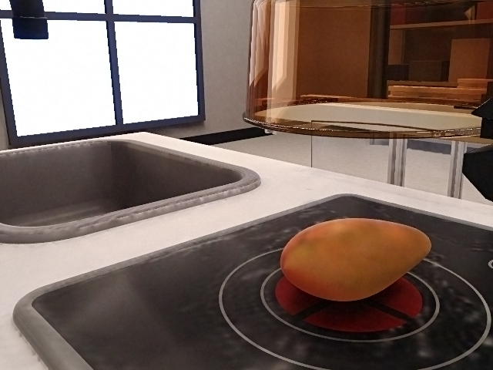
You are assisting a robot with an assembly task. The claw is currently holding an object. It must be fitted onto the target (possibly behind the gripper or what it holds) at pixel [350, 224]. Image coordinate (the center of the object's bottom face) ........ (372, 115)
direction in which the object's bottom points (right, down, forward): [0.03, 0.96, 0.27]
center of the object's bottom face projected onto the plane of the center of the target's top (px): (367, 219)

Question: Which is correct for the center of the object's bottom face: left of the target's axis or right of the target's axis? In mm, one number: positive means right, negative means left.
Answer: 5.5

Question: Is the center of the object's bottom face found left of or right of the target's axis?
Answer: right
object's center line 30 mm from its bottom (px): (376, 18)

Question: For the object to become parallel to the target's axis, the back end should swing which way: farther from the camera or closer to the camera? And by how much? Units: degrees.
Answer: farther, 1°

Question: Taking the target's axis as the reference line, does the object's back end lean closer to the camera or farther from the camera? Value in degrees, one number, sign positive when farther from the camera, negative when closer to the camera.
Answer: -1
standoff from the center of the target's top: 35.9 mm
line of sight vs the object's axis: 82°

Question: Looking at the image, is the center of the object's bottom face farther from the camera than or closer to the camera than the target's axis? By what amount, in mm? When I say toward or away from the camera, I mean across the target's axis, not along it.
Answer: farther, 5.4 mm

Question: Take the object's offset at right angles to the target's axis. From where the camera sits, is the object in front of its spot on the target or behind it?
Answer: behind

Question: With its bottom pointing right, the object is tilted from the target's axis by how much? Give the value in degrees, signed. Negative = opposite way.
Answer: 0

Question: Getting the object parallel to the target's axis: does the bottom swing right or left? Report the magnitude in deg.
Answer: 0°
